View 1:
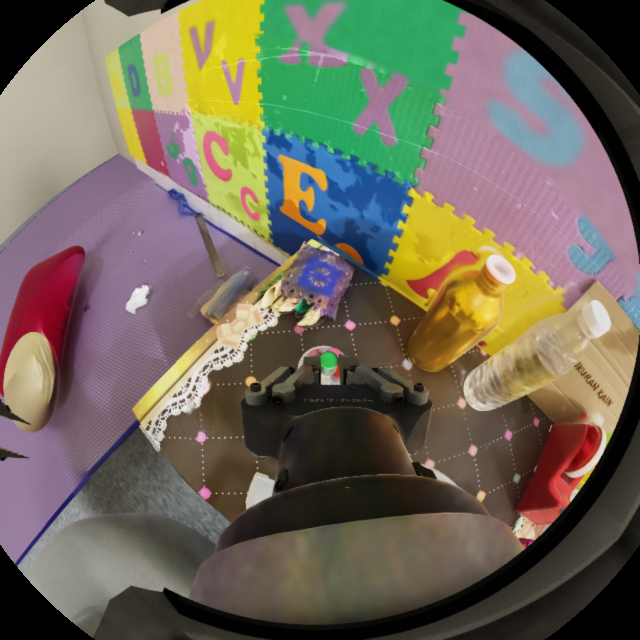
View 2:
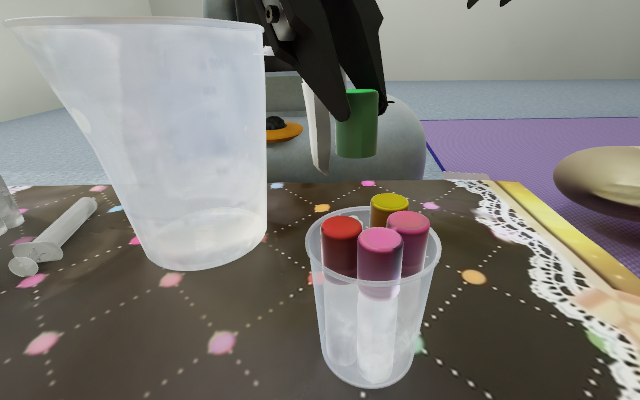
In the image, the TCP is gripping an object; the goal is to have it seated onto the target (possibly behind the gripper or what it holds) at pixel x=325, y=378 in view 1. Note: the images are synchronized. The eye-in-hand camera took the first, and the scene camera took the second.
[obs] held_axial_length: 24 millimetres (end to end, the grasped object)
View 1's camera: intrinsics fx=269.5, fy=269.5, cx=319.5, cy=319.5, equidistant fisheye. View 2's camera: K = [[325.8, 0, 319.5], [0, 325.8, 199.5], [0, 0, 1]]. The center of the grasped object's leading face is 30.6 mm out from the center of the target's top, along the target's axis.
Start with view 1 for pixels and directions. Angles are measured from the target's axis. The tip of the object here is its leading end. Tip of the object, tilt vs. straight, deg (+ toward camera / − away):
-4°
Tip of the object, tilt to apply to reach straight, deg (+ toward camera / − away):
4°
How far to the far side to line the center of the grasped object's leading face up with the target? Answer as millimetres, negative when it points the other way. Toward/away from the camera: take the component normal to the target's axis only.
-1.8
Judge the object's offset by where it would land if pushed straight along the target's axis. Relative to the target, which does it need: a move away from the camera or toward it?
toward
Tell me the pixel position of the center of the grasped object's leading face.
[327, 367]
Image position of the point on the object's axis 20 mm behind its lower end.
[328, 360]
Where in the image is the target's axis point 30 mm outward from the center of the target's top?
[327, 369]
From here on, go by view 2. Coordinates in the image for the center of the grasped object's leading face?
[356, 152]
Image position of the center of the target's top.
[353, 216]
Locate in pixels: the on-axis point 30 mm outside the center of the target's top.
[353, 152]
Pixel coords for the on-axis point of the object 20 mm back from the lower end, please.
[356, 100]
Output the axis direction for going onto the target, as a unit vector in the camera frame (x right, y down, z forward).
[0.04, 0.89, 0.46]
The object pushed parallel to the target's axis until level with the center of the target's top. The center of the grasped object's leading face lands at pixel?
[355, 218]
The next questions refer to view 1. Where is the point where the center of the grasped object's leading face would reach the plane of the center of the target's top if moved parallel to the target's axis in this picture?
[325, 377]
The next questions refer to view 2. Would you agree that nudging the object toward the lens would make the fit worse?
Yes
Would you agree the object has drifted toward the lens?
Yes
